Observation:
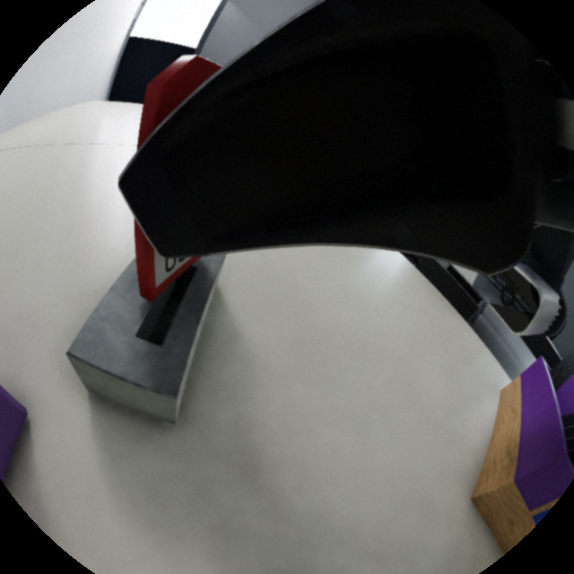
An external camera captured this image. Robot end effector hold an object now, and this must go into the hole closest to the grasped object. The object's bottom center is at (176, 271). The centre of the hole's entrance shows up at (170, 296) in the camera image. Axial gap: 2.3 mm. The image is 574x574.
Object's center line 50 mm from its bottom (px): (192, 126)
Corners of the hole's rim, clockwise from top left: (178, 260), (198, 267), (161, 346), (134, 336)
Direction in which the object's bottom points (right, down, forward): [-0.29, 0.76, 0.59]
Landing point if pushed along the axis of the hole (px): (176, 276)
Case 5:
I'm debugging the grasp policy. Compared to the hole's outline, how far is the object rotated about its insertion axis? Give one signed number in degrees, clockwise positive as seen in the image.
15°
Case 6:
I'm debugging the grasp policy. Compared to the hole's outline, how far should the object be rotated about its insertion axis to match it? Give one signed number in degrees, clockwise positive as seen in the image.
-15°
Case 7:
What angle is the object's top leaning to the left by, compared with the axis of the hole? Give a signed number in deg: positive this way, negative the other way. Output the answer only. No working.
+6
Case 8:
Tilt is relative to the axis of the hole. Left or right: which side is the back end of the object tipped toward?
Left
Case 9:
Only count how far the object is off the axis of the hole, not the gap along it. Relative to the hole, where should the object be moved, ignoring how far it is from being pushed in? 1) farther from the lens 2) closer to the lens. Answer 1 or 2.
2
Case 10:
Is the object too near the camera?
No
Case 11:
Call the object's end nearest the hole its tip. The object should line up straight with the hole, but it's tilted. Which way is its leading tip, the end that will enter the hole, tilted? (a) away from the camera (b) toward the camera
b
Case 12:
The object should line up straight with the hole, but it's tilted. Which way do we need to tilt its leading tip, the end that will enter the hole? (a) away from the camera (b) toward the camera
a
